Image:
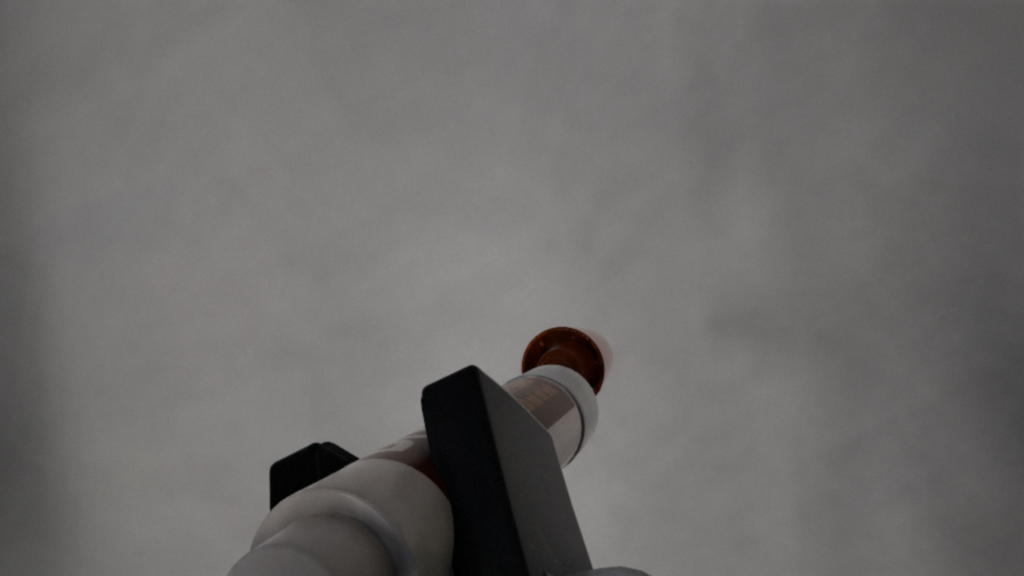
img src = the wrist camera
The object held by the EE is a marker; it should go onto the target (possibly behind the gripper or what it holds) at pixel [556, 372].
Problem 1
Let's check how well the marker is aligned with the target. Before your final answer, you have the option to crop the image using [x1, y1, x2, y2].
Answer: [470, 290, 660, 480]
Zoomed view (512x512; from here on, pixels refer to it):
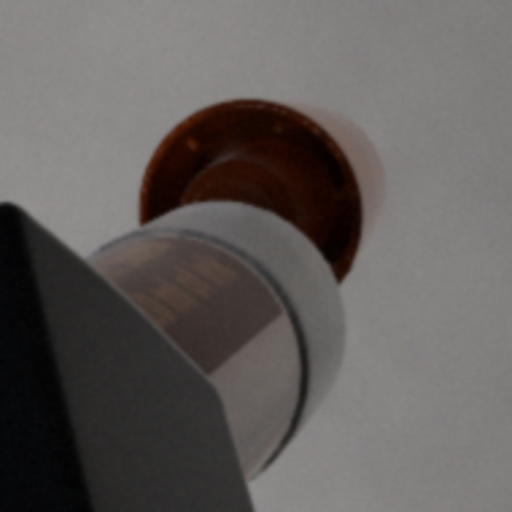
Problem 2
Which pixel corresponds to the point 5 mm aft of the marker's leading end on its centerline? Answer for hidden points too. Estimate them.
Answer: (208, 336)
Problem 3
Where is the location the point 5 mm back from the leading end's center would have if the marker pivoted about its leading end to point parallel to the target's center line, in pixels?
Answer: (208, 335)
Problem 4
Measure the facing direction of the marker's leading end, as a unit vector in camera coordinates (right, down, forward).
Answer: [0.26, -0.03, 0.97]
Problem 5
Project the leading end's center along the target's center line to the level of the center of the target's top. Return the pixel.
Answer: (252, 304)
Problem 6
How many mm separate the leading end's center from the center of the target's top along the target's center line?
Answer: Hard to tell from nearly end-on: about 6 to 25 mm. A side view would help.
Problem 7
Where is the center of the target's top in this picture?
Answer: (233, 221)
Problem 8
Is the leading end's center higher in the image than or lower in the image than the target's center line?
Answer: Lower
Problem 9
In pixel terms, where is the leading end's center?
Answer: (224, 324)
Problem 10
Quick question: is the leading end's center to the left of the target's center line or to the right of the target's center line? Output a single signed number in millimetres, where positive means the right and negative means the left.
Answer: 1.5
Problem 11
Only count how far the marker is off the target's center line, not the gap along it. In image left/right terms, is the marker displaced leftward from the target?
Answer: No
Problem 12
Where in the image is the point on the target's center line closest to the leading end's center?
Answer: (203, 236)
